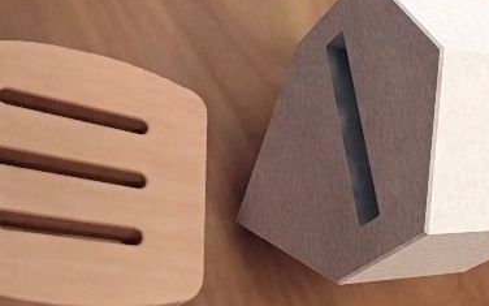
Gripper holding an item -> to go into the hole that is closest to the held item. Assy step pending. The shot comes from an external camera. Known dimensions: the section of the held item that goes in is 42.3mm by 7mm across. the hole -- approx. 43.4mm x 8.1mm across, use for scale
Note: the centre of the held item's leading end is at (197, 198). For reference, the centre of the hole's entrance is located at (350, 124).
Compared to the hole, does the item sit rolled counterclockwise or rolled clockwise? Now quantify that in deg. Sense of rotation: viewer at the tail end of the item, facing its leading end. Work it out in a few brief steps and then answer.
Across its leading end, its midline runs from (193, 302) to (200, 108)
Matched to the hole, that would run from (193, 302) to (200, 108)
So it's rolled about 0°
So: 0°
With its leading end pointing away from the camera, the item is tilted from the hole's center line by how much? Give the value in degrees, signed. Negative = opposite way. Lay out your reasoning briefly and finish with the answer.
If it were straight, the item would be seen about 70° from end-on
It's seen about 63° from end-on
Its tail end leans 70 - 63 = 7° towards the camera, so its leading end points away from the camera
So: 7
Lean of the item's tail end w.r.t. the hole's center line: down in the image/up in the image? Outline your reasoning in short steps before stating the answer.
Leading end at (197, 198)
30 mm back along its center line: (19, 166)
If it were straight, that would be at (7, 202)
The difference has a component of 37.1 px up in the image
At about 6.65 px/mm, that's 37.1 / 6.65 = 5.6 mm
Its tail end leans asin(5.6 / 30) = 11° that way, so its leading end points down in the image
So: Up
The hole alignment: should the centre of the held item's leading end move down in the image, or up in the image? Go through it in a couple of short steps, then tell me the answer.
Leading end at (197, 198), hole at (350, 124)
Gap along the axis ≈ 36.3 mm
Pushed straight in, it lands at (368, 194)
Its miss has a component of 70.0 px down in the image
Scale that way ≈ 4.78 px/mm
Offset = 70.0 / 4.78 = 14.6 mm
So: Up
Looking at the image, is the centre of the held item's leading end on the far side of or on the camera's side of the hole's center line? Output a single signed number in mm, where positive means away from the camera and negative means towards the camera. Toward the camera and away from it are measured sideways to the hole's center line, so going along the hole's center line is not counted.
-7.8
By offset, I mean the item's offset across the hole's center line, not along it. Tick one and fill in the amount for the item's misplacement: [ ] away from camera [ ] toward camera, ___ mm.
Toward camera, 7.8 mm
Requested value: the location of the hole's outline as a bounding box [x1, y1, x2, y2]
[325, 29, 379, 228]
